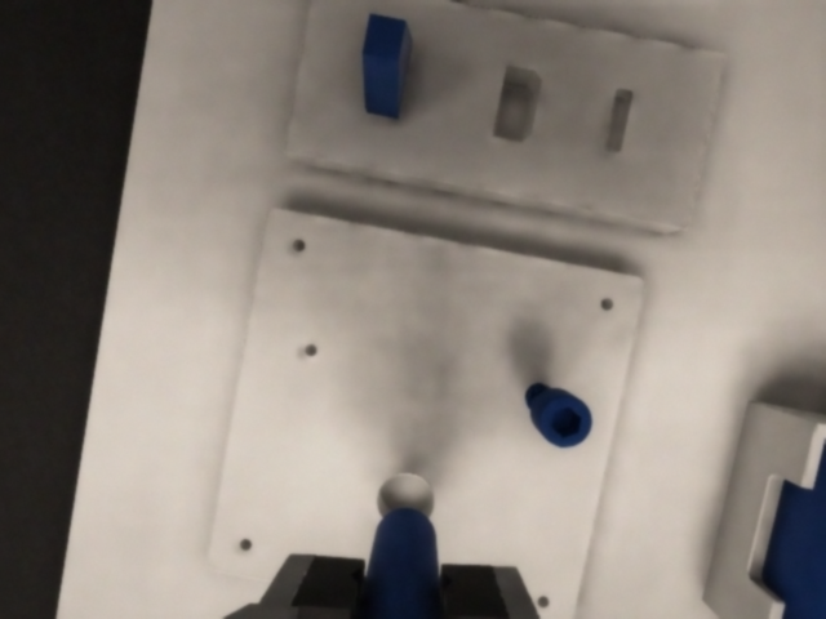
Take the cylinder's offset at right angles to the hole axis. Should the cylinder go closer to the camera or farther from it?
Closer

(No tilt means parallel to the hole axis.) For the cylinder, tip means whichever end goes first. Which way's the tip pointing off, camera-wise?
Away from the camera.

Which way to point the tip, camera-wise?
Toward the camera.
